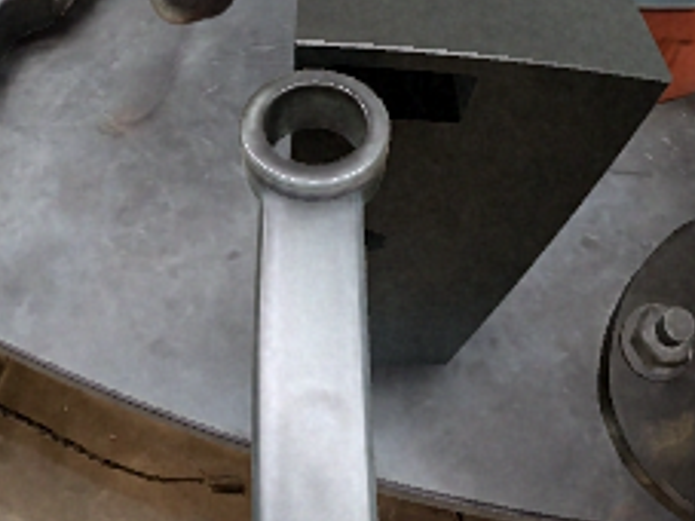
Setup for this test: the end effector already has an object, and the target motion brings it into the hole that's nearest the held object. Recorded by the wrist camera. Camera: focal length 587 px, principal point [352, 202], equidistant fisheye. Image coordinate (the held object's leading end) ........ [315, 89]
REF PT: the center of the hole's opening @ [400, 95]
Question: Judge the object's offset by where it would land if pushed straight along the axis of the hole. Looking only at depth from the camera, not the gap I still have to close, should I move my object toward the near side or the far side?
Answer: Toward the far side.
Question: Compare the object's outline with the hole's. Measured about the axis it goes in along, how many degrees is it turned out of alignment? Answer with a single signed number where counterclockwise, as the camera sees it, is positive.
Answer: +3 degrees
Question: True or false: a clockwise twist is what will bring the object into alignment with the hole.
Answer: True
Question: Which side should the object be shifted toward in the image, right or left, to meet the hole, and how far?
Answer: Right, 12 mm
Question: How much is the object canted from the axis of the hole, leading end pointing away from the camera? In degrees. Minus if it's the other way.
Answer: 1
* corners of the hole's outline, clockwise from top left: [331, 64], [478, 75], [460, 123], [325, 115]
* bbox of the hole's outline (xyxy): [325, 64, 478, 123]
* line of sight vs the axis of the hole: 48°
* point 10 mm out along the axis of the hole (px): [405, 149]
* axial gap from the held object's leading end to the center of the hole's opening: 1 mm
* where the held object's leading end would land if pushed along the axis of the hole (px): [316, 84]
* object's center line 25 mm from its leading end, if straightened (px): [313, 247]
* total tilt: 1°
